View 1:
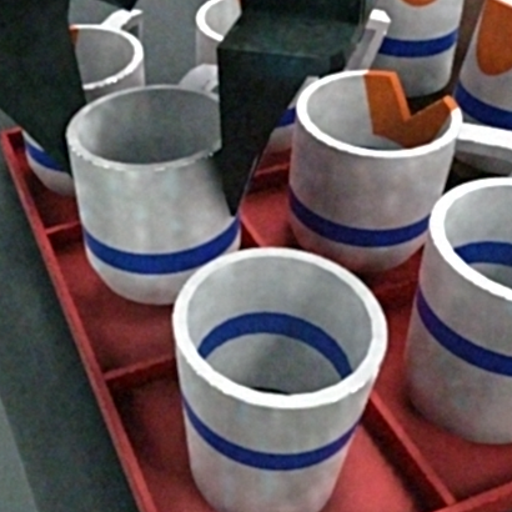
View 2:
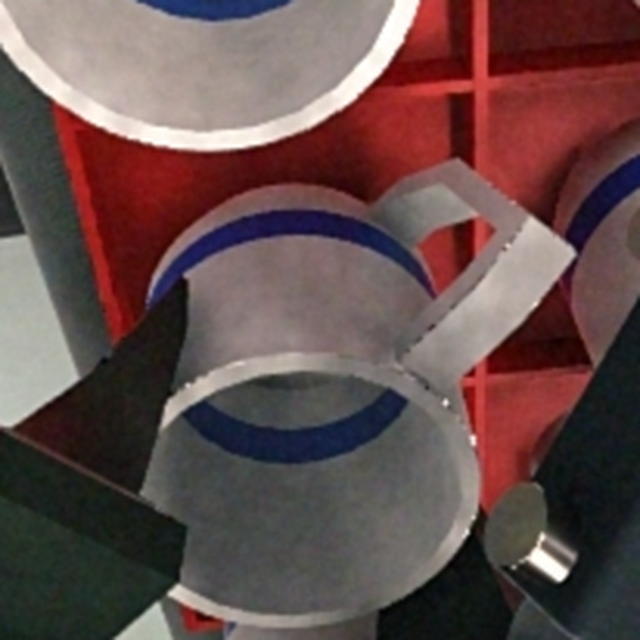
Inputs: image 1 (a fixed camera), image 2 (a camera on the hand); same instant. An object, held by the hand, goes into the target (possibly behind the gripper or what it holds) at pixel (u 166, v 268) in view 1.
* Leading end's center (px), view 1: (164, 260)
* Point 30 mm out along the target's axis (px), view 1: (163, 208)
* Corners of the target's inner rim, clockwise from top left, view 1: (45, 233), (216, 186), (305, 309), (101, 374)
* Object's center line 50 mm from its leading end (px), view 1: (153, 144)
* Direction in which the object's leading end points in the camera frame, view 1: [0.11, 0.79, 0.60]
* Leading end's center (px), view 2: (292, 287)
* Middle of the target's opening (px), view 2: (295, 267)
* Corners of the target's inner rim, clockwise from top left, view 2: (72, 130), (473, 90), (475, 378), (144, 417)
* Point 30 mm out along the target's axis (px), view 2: (301, 368)
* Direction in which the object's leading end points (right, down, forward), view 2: [-0.10, -0.43, 0.90]
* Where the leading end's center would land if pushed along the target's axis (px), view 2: (291, 270)
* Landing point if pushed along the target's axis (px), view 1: (164, 270)
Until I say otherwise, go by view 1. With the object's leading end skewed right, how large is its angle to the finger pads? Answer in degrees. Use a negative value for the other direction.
0
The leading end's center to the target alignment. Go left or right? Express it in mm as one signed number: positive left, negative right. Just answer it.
-0.5
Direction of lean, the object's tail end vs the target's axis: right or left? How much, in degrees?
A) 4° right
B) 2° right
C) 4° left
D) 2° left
D
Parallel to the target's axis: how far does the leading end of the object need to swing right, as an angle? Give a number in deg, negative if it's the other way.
-2
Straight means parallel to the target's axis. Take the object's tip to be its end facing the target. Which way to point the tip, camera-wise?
Away from the camera.
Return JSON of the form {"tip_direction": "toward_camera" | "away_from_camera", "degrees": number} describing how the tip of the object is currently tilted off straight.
{"tip_direction": "toward_camera", "degrees": 5}
